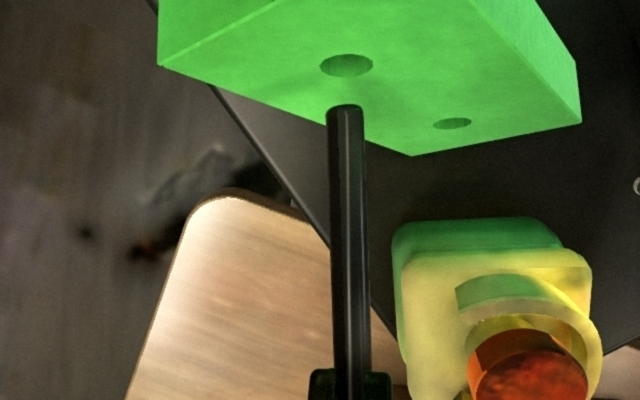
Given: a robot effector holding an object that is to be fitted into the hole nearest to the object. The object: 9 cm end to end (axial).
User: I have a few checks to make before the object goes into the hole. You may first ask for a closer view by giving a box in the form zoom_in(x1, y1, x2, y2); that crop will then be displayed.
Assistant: zoom_in(220, 30, 490, 300)
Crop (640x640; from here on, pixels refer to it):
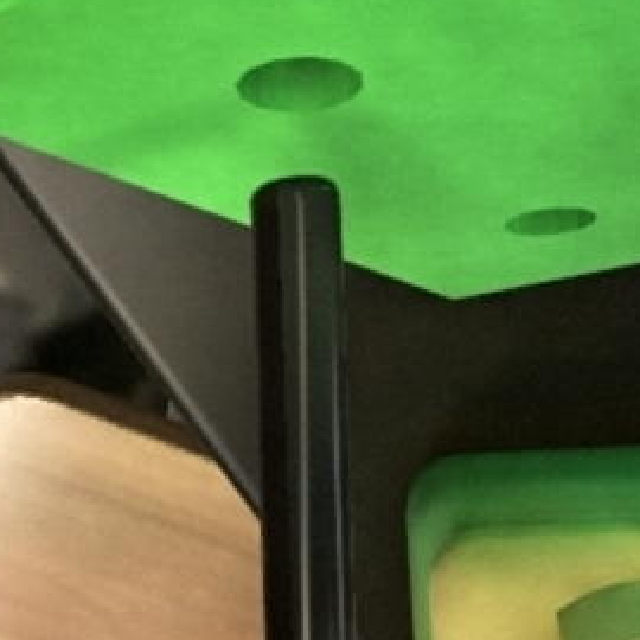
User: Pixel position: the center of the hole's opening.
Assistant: (299, 86)
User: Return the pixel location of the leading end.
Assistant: (295, 179)
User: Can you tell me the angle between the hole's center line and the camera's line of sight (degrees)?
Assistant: 65
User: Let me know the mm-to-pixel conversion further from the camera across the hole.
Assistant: 4.1
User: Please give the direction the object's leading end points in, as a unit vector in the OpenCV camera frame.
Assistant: [-0.04, -1.00, -0.01]
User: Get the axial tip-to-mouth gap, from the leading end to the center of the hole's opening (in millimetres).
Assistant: 9.2
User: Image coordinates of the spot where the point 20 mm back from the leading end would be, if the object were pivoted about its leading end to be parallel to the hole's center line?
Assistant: (301, 364)
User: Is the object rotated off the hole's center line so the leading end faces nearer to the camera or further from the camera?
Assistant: Nearer
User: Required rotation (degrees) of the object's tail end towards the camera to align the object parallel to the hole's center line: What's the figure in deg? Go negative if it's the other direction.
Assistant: 9
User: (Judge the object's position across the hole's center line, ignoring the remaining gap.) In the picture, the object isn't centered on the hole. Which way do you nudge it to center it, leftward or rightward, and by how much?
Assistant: Rightward, 0.8 mm
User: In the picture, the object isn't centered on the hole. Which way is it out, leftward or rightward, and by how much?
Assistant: Leftward, 0.8 mm
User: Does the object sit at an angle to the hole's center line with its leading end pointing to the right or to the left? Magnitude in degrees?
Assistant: 0 degrees
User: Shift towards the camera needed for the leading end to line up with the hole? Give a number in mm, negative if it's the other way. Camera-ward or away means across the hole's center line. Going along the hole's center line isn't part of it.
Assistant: 2.9
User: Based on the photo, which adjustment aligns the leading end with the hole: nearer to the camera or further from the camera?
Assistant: Nearer
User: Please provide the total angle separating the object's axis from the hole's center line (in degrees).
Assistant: 9
